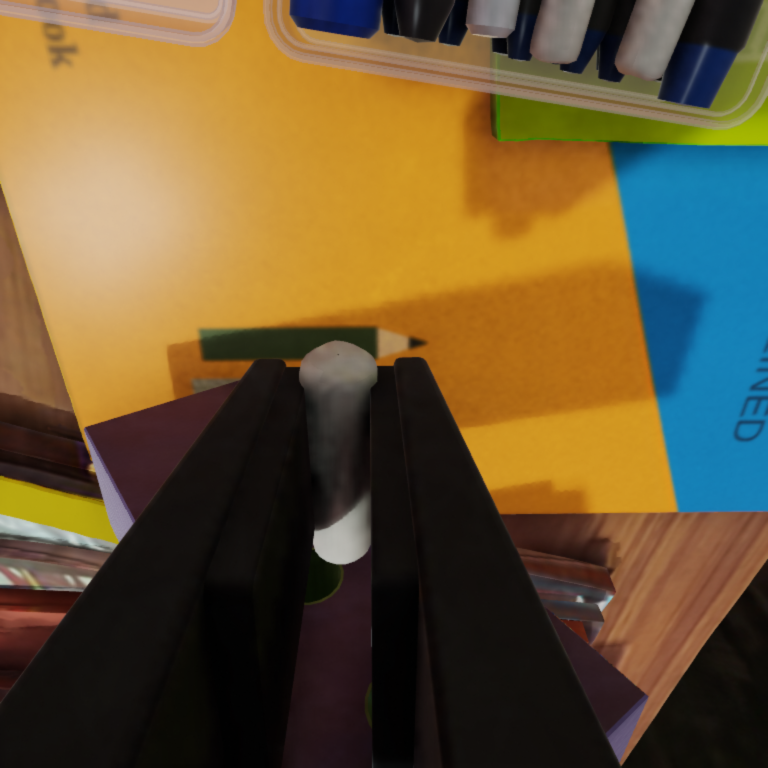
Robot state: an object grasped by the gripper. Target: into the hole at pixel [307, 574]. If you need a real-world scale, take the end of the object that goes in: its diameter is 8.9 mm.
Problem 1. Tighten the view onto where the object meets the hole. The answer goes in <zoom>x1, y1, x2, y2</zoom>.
<zoom>130, 230, 590, 690</zoom>
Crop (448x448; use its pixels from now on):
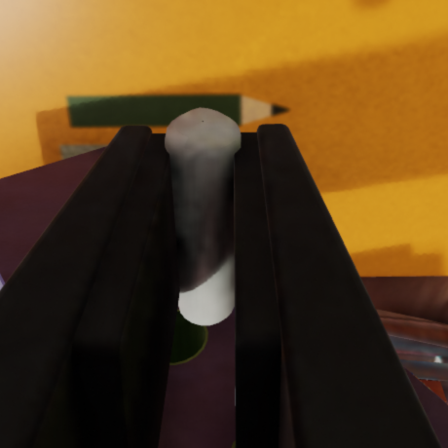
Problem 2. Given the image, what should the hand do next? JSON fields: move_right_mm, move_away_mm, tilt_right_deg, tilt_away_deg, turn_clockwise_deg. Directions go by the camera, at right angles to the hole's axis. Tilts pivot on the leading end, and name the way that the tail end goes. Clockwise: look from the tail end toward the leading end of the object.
{"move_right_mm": -5.6, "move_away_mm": 9.3, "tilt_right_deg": 0, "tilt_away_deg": 1, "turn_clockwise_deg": 0}
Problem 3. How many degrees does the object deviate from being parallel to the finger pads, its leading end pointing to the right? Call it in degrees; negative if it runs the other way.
-1
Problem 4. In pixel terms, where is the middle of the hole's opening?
(172, 335)
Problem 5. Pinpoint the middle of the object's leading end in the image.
(206, 309)
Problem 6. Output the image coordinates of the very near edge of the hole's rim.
(172, 363)
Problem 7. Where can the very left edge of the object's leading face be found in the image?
(178, 311)
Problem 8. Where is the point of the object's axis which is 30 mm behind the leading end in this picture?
(203, 134)
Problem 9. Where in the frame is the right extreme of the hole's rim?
(205, 333)
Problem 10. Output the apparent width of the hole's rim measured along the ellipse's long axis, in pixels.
66 px
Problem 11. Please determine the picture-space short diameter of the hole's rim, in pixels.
51 px
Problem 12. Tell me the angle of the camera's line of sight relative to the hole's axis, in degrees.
41 deg
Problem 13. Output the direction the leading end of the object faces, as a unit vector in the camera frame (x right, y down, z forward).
[-0.03, 0.85, 0.53]
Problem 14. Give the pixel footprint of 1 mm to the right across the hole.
5.8
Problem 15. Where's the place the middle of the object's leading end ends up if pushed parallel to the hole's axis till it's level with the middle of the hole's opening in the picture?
(207, 378)
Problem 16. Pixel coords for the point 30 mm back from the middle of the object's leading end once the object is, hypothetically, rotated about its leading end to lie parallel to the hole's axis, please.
(205, 131)
